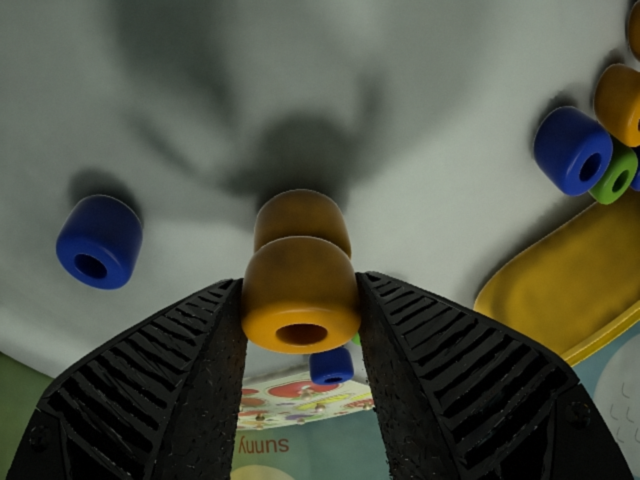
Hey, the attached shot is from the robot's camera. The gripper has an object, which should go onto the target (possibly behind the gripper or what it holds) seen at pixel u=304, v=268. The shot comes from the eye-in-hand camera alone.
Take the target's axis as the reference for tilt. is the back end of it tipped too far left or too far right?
left
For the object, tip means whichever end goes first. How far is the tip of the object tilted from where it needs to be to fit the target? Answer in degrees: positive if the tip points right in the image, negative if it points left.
+3.3°
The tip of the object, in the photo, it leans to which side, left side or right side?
right
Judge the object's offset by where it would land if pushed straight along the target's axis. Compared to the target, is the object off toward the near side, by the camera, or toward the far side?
Toward the near side, 3.2 mm.
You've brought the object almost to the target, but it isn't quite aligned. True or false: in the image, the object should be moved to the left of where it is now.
False
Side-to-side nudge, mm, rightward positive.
1.3 mm
